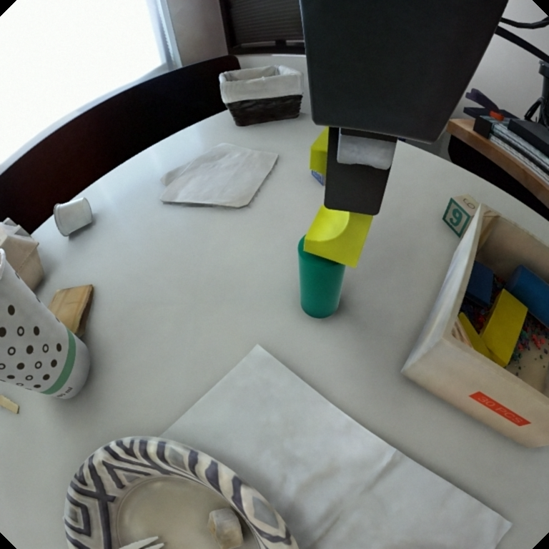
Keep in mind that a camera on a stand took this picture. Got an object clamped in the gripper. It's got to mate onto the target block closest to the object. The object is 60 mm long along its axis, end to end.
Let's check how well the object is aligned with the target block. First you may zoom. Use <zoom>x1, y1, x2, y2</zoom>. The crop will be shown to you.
<zoom>260, 160, 410, 310</zoom>
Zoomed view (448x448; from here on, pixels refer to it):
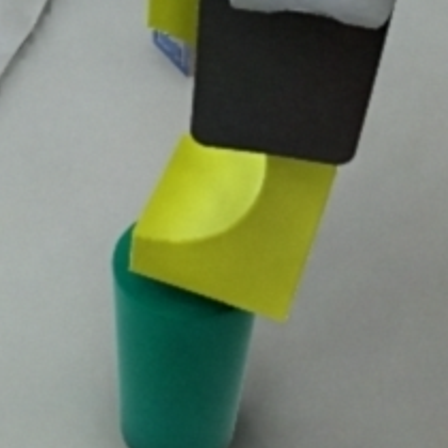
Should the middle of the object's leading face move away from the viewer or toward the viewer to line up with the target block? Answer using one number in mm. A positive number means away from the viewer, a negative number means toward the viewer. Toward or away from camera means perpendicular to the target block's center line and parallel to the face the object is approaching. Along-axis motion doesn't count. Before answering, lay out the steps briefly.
Bottom at [228, 240], target block at [187, 259]
Gap along the axis ≈ 3.4 mm
Pushed straight on, it lands at [227, 253]
Its miss has a component of 9.3 px away from the viewer
Scale that way ≈ 3.91 px/mm
Offset = 9.3 / 3.91 = 2.4 mm
So: -2.4
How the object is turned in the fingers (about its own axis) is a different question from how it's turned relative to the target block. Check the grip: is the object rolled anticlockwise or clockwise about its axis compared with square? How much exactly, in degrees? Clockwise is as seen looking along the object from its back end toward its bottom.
12° clockwise
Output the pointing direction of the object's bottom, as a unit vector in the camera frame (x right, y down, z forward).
[0.04, 0.56, 0.83]
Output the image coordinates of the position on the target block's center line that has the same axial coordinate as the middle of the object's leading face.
[188, 246]
